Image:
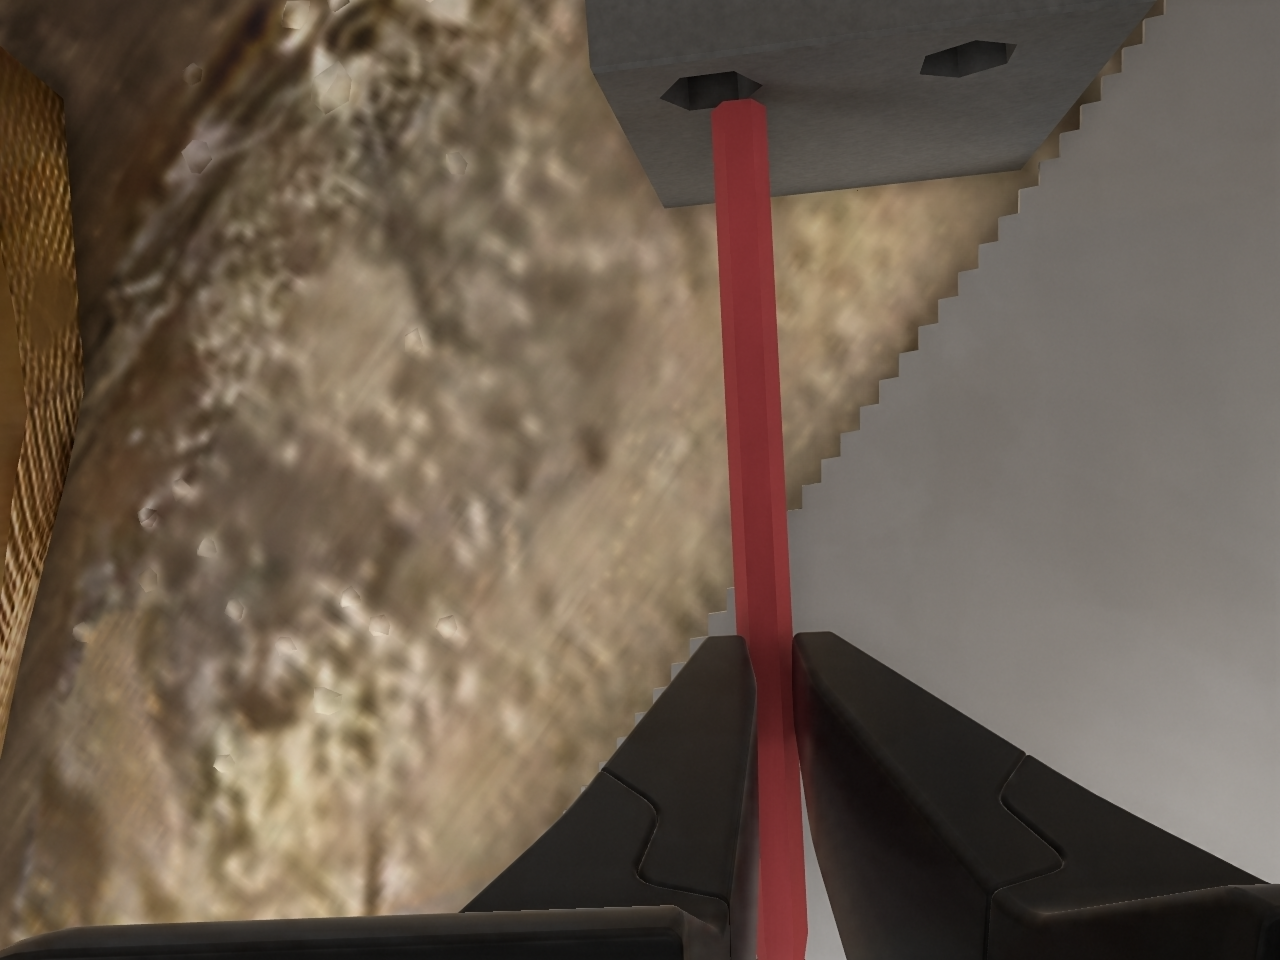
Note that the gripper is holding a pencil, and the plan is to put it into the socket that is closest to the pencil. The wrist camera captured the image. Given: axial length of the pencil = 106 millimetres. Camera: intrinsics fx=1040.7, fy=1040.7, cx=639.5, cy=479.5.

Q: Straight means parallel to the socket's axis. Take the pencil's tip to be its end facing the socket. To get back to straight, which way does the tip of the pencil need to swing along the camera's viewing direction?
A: Toward the camera
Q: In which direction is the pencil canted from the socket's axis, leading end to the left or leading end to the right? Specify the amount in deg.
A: 1.2° right
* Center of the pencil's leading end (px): (738, 109)
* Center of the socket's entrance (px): (710, 91)
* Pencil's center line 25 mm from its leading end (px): (749, 334)
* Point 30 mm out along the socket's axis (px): (730, 364)
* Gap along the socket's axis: 2 mm
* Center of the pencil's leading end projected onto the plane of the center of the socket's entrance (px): (736, 89)
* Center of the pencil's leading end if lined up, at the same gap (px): (712, 111)
